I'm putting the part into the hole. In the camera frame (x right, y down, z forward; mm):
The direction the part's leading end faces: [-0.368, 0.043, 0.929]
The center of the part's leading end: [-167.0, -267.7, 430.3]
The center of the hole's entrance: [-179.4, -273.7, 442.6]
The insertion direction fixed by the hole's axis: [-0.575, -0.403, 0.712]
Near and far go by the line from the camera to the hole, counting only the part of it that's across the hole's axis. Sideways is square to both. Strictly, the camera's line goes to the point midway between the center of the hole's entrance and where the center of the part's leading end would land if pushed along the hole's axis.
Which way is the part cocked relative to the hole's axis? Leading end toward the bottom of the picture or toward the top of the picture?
Down
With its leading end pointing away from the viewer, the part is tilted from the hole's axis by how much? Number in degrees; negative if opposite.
6
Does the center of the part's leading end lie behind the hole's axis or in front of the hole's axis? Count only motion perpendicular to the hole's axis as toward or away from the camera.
Behind
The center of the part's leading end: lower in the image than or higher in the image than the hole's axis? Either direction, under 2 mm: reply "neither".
neither
